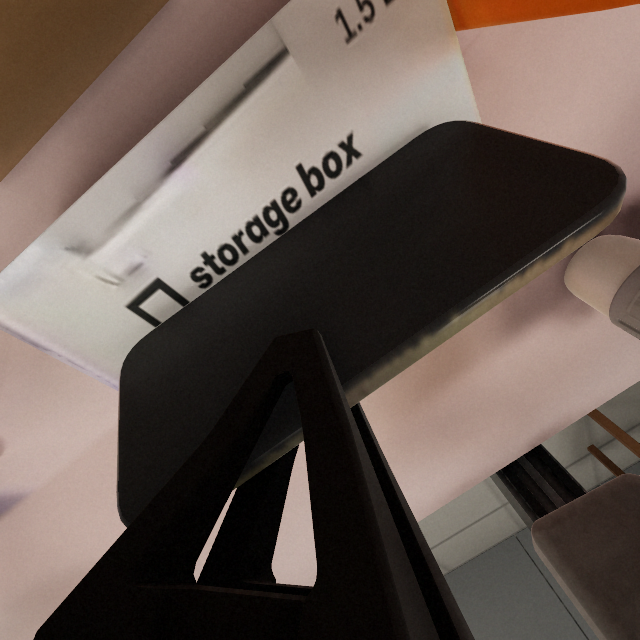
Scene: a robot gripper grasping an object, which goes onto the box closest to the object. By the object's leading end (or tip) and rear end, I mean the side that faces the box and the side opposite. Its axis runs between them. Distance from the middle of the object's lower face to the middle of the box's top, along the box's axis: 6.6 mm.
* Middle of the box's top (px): (255, 230)
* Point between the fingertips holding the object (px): (306, 344)
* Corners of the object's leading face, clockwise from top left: (136, 339), (425, 127), (429, 149), (154, 350)
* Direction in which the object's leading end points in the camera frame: [-0.40, -0.60, 0.69]
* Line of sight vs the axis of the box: 18.8 degrees
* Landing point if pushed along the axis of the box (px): (281, 238)
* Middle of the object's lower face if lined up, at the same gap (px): (257, 235)
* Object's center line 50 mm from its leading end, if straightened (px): (315, 302)
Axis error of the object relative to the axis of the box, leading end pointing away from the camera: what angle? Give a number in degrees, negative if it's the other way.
-9.3
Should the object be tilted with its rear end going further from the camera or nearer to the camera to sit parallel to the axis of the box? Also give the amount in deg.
Nearer, 9.3 degrees
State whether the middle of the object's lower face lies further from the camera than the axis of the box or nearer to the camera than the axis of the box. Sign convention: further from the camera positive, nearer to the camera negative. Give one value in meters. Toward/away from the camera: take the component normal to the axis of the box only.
0.0076
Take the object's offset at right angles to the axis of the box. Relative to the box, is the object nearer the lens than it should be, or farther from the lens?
Farther
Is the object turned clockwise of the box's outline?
Yes.
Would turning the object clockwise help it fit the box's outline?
No.
